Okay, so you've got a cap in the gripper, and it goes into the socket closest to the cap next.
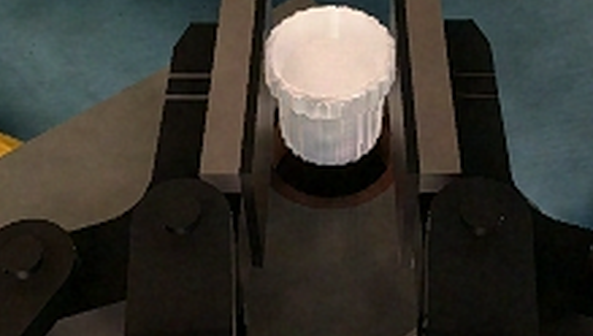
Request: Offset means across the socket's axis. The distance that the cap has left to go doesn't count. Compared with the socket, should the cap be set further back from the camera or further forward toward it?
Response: Further back
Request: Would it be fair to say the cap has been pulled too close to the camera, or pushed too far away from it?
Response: pulled
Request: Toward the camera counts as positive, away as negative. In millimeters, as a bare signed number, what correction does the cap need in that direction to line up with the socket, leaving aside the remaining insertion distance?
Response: -4.9
